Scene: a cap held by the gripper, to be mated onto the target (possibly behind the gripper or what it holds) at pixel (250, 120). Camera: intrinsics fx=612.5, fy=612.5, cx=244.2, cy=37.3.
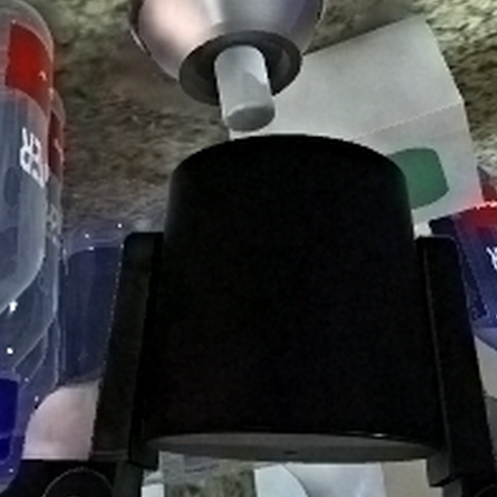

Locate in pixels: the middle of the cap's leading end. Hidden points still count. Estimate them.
[286, 191]
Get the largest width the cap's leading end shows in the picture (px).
237
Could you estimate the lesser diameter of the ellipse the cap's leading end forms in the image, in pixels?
103
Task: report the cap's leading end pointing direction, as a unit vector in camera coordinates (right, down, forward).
[0.03, -0.78, 0.62]
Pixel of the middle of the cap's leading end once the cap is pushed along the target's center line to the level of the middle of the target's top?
[273, 130]
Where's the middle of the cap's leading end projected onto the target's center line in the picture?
[262, 183]
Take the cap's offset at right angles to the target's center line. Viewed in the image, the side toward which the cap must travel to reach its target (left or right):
Left
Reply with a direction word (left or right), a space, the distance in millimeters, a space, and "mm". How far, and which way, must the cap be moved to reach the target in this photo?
left 4.7 mm
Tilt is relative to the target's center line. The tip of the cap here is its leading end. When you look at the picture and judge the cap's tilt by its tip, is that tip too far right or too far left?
The tip is too far right.
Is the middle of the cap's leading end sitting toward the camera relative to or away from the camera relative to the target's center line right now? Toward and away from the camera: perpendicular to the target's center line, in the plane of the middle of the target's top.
Away
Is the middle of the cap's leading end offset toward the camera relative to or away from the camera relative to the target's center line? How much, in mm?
6.4 mm away
